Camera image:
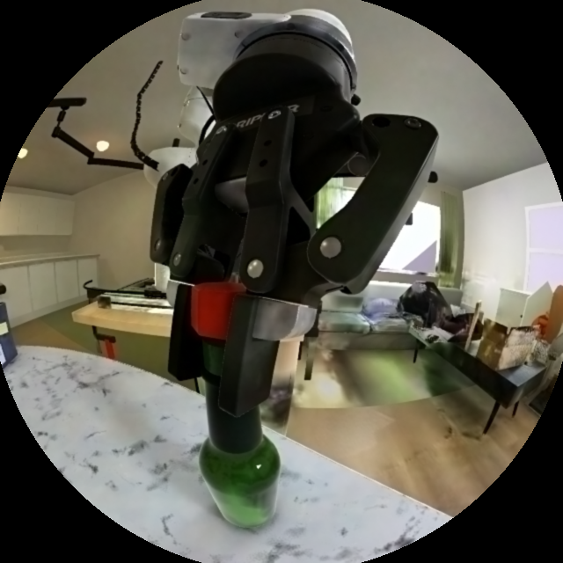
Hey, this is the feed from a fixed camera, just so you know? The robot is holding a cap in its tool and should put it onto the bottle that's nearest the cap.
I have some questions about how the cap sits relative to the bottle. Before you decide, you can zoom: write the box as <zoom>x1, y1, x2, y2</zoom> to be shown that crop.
<zoom>180, 270, 280, 370</zoom>
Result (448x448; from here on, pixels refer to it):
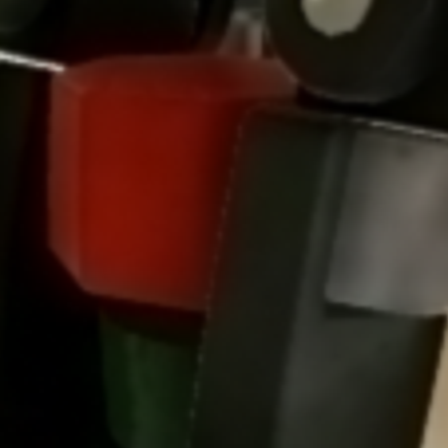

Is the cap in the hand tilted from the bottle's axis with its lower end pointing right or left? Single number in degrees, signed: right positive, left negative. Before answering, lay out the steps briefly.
Lower end at [203, 250]
10 mm back along its center line: [203, 129]
If it were straight, that would be at [202, 129]
The difference has a component of 0.8 px right
At about 12.86 px/mm, that's 0.8 / 12.86 = 0.1 mm
Its tail end leans asin(0.1 / 10) = 1° that way, so its lower end points left
Answer: -1

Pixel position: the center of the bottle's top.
[217, 295]

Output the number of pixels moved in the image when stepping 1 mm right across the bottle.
11.9

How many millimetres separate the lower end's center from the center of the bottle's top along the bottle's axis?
4.8 mm

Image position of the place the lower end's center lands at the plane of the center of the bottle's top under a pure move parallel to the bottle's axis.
[205, 304]
